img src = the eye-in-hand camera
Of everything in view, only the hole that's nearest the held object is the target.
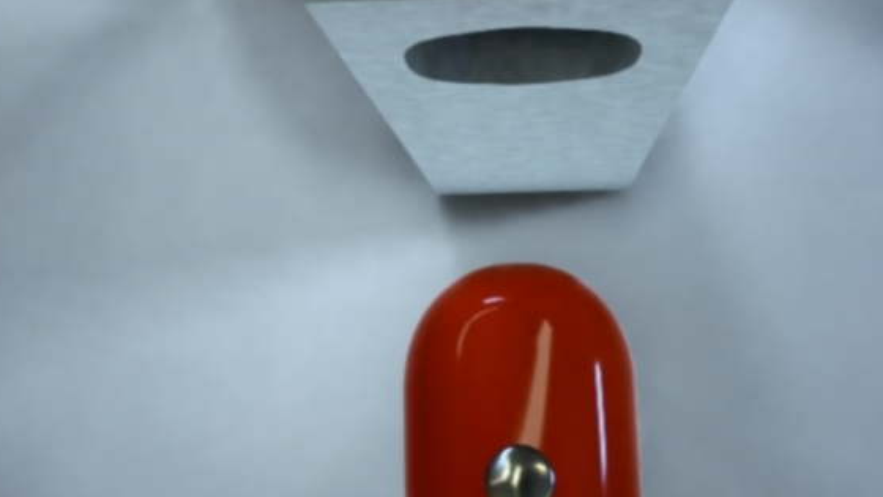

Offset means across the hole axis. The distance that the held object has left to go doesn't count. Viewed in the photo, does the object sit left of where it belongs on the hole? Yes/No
Yes
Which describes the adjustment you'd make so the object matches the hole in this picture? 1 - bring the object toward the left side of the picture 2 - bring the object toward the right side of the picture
2
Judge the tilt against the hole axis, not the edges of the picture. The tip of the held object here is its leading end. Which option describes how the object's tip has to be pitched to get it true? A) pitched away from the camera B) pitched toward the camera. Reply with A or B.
B
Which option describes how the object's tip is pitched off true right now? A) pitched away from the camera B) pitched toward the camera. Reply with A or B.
A
